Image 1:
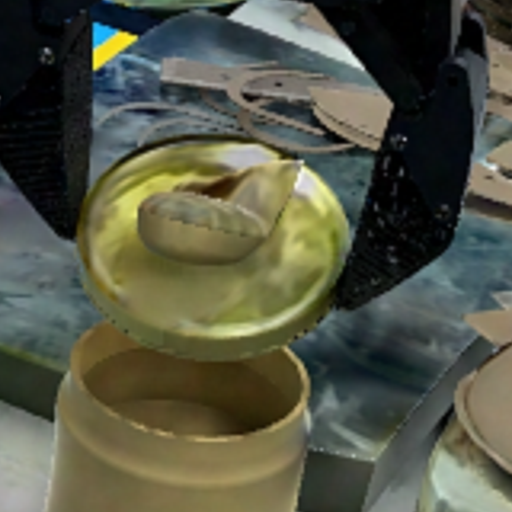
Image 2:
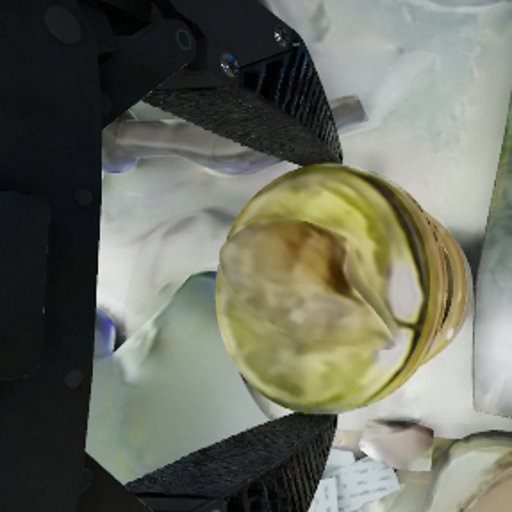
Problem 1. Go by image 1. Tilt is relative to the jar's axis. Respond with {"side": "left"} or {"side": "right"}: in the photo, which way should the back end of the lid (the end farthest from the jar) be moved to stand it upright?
{"side": "right"}
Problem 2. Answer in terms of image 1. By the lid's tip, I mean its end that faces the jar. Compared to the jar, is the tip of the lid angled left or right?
Right.
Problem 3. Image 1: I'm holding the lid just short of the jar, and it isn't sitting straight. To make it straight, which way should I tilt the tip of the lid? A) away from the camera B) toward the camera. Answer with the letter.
B
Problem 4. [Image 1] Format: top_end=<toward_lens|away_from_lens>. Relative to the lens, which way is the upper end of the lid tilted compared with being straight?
top_end=toward_lens
